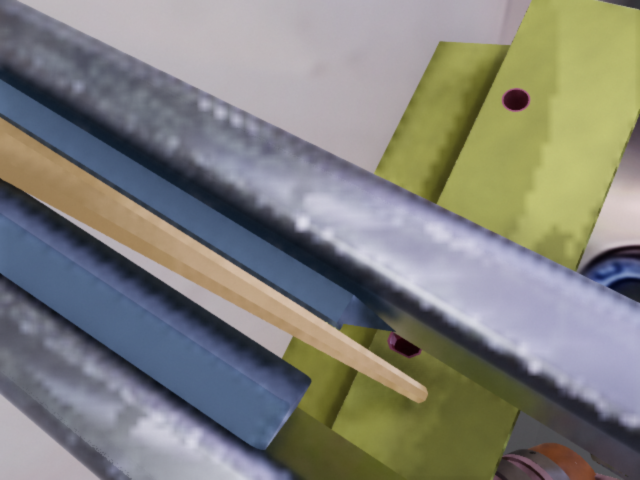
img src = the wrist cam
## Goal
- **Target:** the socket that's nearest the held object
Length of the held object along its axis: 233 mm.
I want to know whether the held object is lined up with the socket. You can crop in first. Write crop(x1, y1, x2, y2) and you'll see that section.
crop(330, 290, 520, 480)
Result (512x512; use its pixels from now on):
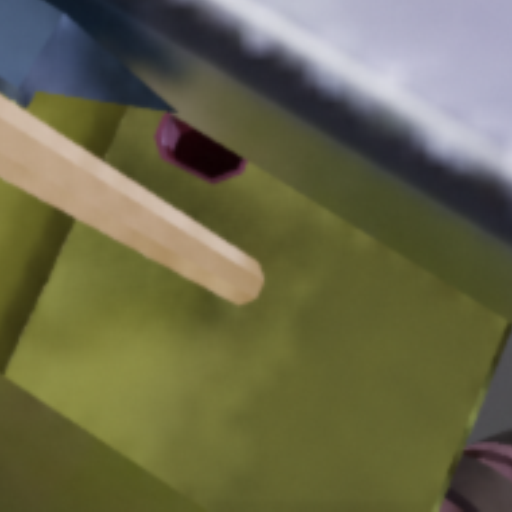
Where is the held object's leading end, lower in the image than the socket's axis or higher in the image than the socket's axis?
Lower
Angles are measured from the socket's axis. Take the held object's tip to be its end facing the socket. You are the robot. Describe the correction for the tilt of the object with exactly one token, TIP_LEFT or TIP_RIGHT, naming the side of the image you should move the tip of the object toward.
TIP_LEFT
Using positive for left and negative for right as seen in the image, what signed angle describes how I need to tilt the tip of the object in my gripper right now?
24°
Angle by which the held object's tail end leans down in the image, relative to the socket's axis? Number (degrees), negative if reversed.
-15
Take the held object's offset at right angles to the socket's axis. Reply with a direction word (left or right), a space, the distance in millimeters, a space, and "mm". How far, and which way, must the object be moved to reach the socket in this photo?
left 2 mm
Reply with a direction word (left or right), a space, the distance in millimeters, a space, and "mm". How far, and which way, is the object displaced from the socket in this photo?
right 2 mm
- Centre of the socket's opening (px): [206, 136]
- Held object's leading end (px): [237, 278]
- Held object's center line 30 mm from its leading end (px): [64, 176]
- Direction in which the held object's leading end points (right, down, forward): [0.58, 0.47, 0.67]
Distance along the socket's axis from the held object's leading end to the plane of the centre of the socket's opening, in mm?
Can't tell exactly when looking along the axis: probably 0 to 11 mm. A side view would settle it.
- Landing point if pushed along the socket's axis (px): [237, 277]
